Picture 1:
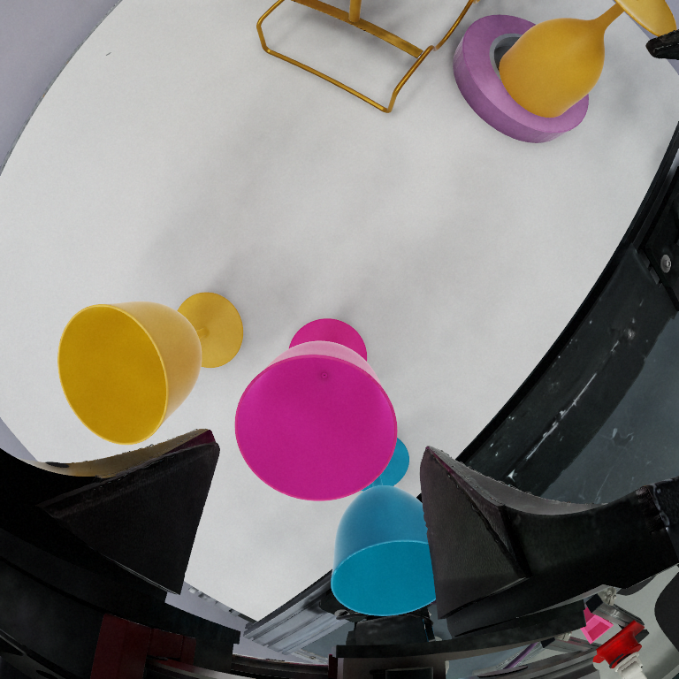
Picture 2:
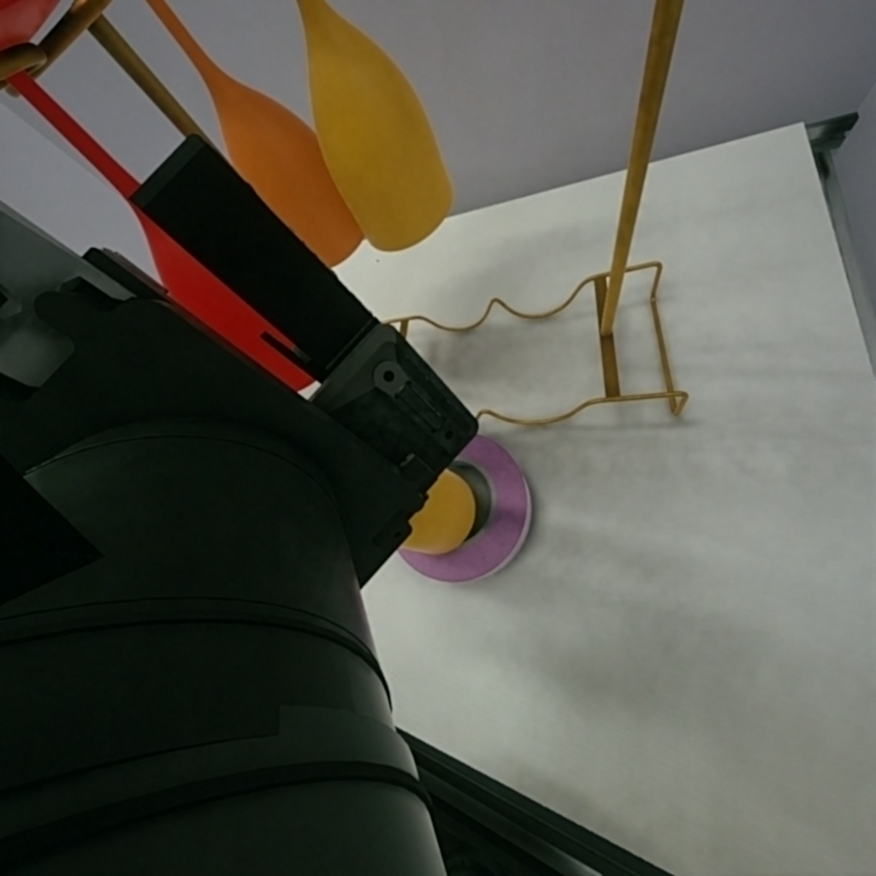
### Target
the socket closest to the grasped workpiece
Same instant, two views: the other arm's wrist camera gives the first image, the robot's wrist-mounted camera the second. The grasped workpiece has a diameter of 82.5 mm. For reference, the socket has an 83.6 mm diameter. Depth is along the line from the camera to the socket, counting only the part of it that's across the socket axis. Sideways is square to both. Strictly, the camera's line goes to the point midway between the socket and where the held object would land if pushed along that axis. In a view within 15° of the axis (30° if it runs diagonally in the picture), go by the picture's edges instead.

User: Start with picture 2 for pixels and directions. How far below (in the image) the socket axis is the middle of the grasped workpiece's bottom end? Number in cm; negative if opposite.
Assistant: 1.51
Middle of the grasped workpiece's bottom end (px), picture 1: (535, 81)
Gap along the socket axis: 0.19 cm
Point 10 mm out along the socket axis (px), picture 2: (446, 498)
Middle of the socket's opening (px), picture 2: (450, 500)
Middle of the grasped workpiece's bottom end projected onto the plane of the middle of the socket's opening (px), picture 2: (436, 510)
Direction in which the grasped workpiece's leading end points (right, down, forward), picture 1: [0.02, -0.19, 0.98]
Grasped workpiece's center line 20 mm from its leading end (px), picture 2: (427, 506)
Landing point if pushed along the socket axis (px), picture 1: (535, 82)
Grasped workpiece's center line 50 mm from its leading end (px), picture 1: (560, 59)
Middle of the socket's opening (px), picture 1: (531, 68)
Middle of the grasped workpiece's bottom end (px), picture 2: (435, 510)
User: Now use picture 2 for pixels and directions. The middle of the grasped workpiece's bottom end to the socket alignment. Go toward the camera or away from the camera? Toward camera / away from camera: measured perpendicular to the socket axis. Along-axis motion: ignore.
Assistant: Toward
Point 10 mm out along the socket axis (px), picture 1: (535, 64)
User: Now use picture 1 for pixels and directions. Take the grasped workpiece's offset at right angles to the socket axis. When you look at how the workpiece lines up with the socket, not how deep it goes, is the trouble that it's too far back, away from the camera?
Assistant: No
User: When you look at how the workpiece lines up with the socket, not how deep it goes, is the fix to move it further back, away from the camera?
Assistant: Yes
